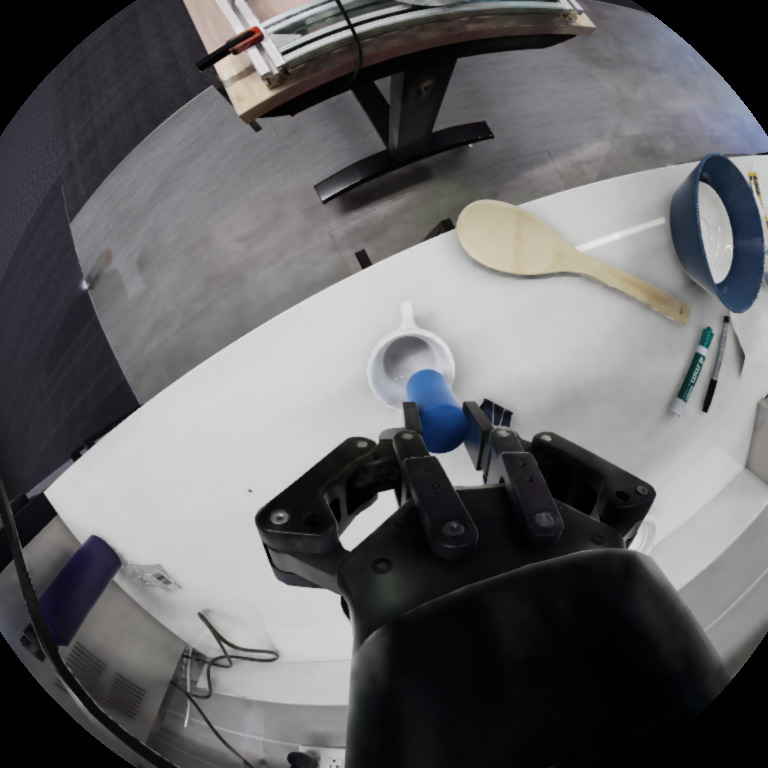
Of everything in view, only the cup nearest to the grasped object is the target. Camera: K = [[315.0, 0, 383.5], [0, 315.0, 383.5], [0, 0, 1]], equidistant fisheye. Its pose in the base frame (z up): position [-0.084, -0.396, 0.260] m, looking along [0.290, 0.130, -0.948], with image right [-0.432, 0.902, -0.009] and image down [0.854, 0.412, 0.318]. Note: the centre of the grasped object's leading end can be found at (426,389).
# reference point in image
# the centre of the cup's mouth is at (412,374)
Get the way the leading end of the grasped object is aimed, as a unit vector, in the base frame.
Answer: [-0.01, -0.02, -1.00]

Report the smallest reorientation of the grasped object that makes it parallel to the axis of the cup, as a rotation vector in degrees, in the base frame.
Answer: [1, -1, 0]

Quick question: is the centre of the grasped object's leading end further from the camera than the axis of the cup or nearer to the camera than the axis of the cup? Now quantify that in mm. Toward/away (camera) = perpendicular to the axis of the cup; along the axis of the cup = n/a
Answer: 11.7 mm further

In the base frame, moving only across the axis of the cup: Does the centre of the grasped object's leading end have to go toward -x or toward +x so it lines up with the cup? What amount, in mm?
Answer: 3.8 mm -x

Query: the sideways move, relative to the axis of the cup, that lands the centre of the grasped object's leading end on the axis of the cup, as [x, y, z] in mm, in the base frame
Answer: [-3.8, -12.9, 0.0]

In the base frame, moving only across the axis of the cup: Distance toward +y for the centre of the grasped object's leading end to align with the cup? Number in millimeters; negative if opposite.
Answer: -12.9

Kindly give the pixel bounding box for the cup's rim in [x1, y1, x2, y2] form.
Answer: [372, 335, 451, 411]

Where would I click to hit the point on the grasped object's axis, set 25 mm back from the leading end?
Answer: (431,403)

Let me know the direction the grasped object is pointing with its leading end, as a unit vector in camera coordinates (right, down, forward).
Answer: [-0.01, -0.34, 0.94]

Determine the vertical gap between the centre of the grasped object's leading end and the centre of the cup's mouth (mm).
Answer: 5.3

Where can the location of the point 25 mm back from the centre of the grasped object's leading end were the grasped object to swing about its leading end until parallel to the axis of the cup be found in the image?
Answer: (431,402)

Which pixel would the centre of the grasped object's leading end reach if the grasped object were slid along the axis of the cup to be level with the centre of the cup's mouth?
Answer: (425,386)
